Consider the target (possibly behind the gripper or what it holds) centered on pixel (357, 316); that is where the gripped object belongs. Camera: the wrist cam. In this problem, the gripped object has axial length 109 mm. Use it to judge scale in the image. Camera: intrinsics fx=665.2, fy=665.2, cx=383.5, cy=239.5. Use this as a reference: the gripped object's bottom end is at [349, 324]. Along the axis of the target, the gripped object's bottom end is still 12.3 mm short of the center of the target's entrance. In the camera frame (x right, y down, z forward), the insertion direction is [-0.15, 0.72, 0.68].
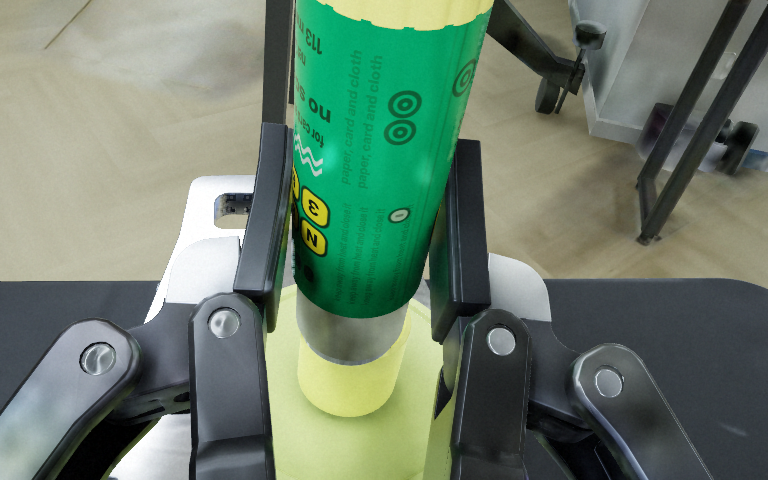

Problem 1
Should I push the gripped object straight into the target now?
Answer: Not yet. Swing the gripped object's upper end 6° to the far side, pivoting on its lower end. Move the gripped object 1.9 mm right and 13.6 mm to the far side. Then slide it straight in.
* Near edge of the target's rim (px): [350, 355]
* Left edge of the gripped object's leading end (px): [300, 316]
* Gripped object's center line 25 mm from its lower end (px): [357, 263]
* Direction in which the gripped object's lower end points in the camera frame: [-0.12, 0.65, 0.75]
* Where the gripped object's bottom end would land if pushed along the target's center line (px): [343, 353]
